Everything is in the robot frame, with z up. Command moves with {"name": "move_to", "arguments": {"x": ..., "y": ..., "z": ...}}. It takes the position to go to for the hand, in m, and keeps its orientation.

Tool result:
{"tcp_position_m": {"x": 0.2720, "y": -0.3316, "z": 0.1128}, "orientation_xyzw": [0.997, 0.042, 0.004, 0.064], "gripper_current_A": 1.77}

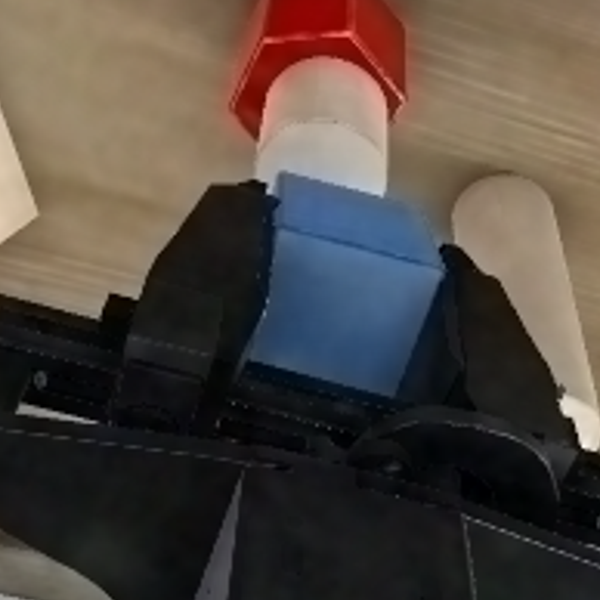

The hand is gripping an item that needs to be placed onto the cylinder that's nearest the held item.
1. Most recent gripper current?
1.77 A

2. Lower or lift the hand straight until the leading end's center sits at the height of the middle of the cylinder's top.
{"name": "move_to", "arguments": {"x": 0.2720, "y": -0.3316, "z": 0.0799}}
